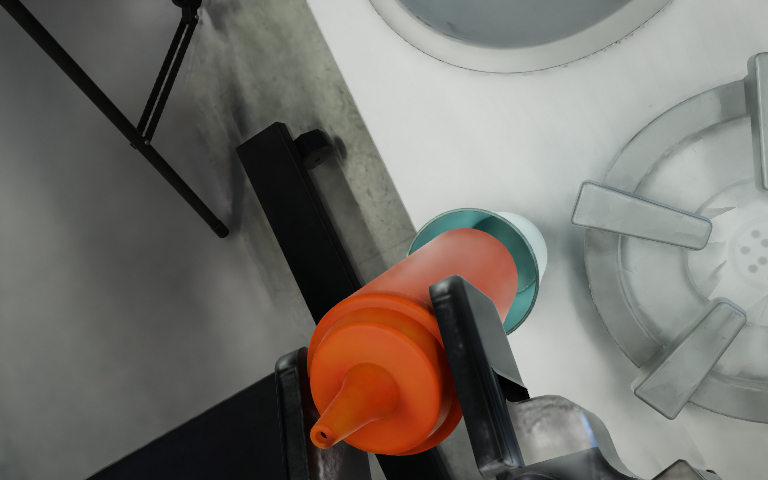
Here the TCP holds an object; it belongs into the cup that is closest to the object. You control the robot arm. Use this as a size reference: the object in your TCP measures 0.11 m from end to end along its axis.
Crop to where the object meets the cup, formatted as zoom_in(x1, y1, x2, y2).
zoom_in(190, 100, 570, 480)
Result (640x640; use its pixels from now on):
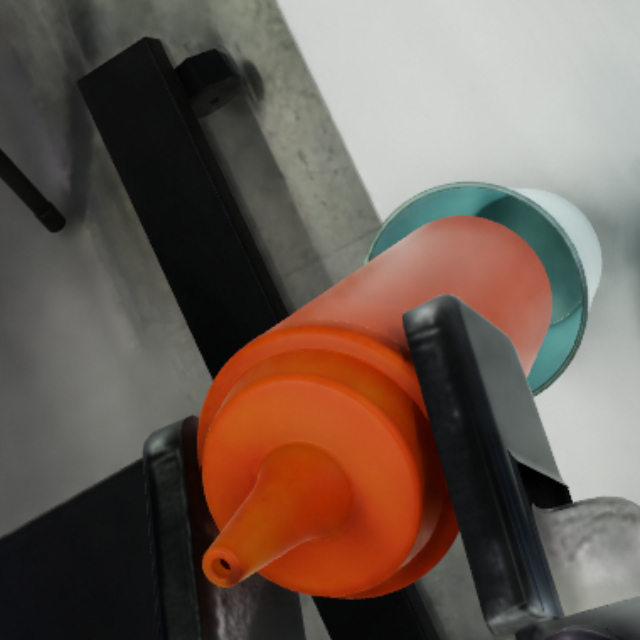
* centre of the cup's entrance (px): (468, 297)
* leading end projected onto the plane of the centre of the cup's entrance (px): (469, 296)
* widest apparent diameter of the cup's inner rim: 223 px
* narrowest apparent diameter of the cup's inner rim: 212 px
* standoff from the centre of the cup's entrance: 3.1 mm
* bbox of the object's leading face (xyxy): [384, 214, 552, 380]
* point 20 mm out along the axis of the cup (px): (444, 313)
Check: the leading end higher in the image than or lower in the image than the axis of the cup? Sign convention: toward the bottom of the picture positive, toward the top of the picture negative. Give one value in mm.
-0.3
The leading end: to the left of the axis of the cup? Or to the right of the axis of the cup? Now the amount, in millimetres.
0.2 mm right
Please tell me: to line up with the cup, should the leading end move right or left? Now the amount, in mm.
0.2 mm left
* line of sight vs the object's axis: 18°
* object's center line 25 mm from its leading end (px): (437, 332)
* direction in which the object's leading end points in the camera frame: [0.33, -0.18, 0.93]
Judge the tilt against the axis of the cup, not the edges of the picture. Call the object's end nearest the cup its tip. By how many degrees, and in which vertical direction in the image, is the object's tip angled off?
5° up
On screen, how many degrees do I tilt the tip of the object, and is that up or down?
5°, down
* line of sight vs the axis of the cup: 16°
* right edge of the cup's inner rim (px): (582, 304)
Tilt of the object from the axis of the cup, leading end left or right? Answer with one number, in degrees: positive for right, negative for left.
-2
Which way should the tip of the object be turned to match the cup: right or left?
Right
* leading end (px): (466, 298)
